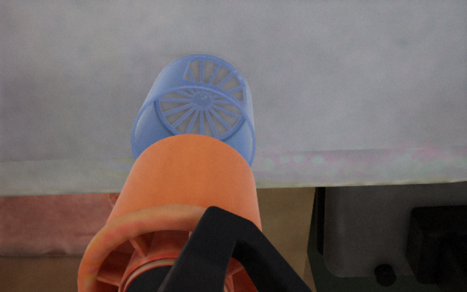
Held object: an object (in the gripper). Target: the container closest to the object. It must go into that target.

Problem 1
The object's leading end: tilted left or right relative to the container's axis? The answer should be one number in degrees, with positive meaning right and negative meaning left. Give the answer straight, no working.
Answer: -1
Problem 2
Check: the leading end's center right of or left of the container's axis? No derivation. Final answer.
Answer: Right
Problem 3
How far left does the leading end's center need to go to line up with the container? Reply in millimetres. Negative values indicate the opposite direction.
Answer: +2.9
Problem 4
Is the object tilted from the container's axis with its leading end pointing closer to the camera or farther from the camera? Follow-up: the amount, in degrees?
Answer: 1 degree closer
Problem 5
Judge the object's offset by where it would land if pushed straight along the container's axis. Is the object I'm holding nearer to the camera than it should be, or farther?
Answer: It's farther than it should be.
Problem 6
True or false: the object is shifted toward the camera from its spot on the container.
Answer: False
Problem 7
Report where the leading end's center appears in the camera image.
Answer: [192, 190]
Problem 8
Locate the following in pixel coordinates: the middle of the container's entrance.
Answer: [193, 145]
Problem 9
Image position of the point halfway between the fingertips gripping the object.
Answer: [181, 283]
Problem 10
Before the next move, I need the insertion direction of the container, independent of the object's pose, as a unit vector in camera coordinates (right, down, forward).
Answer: [0.01, -0.46, 0.89]
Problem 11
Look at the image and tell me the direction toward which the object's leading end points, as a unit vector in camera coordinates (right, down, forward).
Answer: [0.00, -0.47, 0.88]
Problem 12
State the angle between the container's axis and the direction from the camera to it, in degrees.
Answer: 28
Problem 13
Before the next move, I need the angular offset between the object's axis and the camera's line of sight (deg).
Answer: 33
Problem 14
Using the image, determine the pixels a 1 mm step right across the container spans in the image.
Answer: 2.2
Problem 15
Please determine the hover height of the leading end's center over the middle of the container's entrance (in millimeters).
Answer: 32.4
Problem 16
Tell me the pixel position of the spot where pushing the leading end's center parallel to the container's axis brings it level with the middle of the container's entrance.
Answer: [198, 151]
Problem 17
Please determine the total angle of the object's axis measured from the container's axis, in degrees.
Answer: 1
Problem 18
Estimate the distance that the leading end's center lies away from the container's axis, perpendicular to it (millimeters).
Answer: 3.9
